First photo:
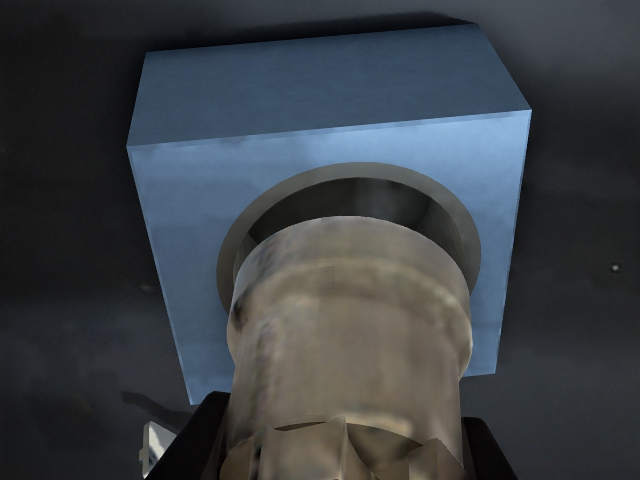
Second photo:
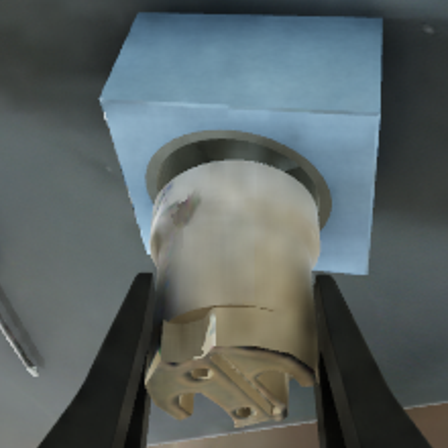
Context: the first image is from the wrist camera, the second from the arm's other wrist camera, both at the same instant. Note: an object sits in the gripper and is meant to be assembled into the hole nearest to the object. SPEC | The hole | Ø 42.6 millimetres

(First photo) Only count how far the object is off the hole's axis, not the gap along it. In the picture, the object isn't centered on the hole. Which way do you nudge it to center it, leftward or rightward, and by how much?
Rightward, 0.7 mm
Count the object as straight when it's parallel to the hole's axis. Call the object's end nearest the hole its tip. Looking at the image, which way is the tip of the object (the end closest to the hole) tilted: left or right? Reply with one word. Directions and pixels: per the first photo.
right
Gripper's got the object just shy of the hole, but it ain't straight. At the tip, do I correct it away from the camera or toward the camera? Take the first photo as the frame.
Away
